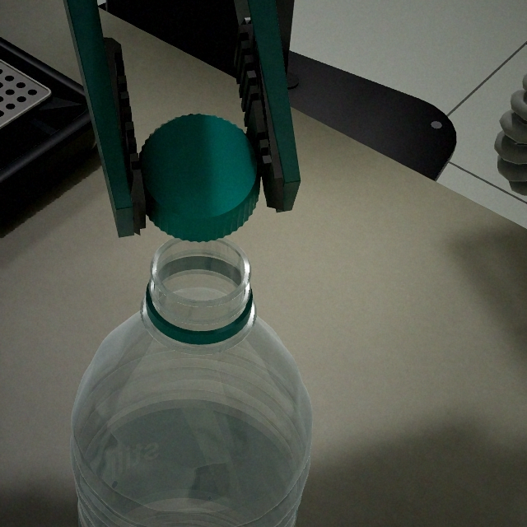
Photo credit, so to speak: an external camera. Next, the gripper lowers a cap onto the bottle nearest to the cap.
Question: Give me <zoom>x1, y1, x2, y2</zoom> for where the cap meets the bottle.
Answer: <zoom>20, 100, 340, 420</zoom>
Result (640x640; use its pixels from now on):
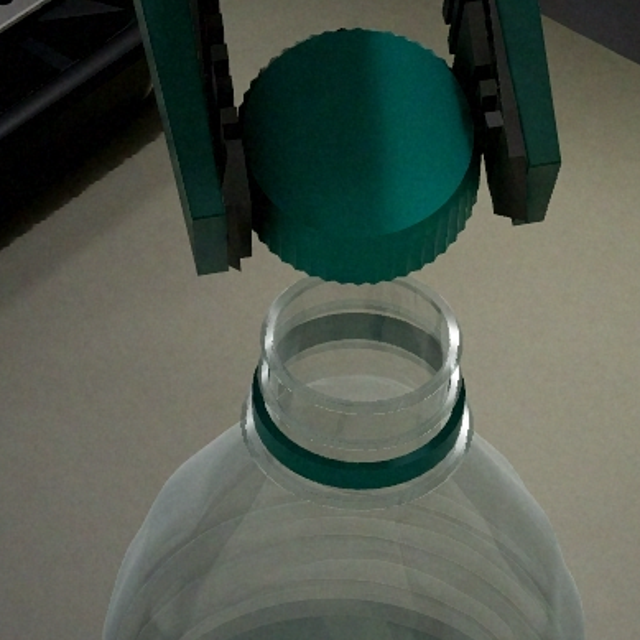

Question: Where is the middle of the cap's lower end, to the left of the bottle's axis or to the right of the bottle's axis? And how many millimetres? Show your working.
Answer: Lower end at [357, 173], bottle at [362, 333]
Gap along the axis ≈ 27.9 mm
Pushed straight on, it lands at [349, 320]
Its miss has a component of 13.0 px to the left
Scale that way ≈ 7.27 px/mm
Offset = 13.0 / 7.27 = 1.8 mm
=> left, 1.8 mm

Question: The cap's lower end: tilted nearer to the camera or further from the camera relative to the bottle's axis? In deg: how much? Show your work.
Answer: If it were straight, the cap would be seen about 47° from end-on
It's seen about 26° from end-on
Its rear end leans 47 - 26 = 21° nearer to the camera, so its lower end points further from the camera
=> further, 21°

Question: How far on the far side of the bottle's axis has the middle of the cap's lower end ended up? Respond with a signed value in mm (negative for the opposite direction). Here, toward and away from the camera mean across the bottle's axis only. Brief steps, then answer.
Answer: Lower end at [357, 173], bottle at [362, 333]
Gap along the axis ≈ 27.9 mm
Pushed straight on, it lands at [349, 320]
Its miss has a component of 12.6 px further from the camera
Scale that way ≈ 5.26 px/mm
Offset = 12.6 / 5.26 = 2.4 mm
=> 2.4

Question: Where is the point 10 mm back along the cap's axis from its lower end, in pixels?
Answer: [358, 138]

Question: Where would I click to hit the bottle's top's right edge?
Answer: [465, 339]

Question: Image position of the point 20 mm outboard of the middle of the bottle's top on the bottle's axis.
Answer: [368, 229]

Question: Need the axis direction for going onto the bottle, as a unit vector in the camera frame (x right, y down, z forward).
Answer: [-0.07, 0.69, 0.72]

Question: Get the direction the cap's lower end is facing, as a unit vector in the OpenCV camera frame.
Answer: [-0.06, 0.38, 0.92]

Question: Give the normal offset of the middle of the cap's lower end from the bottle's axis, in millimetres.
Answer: 3.0 mm
